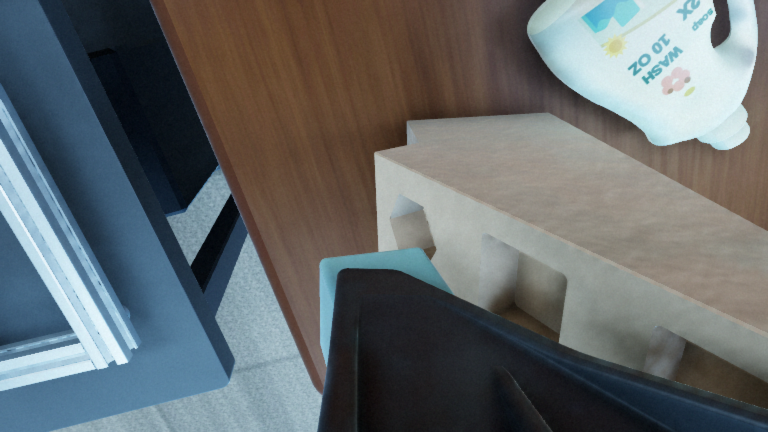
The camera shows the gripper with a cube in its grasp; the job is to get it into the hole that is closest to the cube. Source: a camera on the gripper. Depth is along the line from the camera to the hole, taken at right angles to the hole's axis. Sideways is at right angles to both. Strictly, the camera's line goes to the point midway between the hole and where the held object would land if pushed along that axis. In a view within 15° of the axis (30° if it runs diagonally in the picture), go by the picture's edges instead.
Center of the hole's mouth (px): (516, 301)
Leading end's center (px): (436, 319)
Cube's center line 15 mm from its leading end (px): (368, 330)
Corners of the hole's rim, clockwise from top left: (482, 230), (568, 276), (553, 379), (477, 320)
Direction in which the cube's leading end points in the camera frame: [0.95, -0.09, 0.29]
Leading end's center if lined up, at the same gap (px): (435, 337)
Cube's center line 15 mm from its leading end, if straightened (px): (375, 344)
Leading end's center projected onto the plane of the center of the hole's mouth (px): (518, 285)
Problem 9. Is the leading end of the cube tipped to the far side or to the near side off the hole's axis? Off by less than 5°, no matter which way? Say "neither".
Near side
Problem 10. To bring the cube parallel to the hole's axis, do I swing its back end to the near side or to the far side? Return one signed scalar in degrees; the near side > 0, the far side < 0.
7
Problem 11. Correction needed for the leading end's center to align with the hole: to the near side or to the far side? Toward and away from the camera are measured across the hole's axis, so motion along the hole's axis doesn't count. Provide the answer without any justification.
Far side
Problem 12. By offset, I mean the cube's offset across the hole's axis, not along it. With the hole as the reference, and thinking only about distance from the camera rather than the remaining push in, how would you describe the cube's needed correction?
Further from the camera
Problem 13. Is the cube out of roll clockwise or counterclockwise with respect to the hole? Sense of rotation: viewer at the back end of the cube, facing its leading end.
Clockwise
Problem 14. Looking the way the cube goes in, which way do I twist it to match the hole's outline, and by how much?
Counterclockwise, 5°
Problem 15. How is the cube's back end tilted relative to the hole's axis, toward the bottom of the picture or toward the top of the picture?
Up
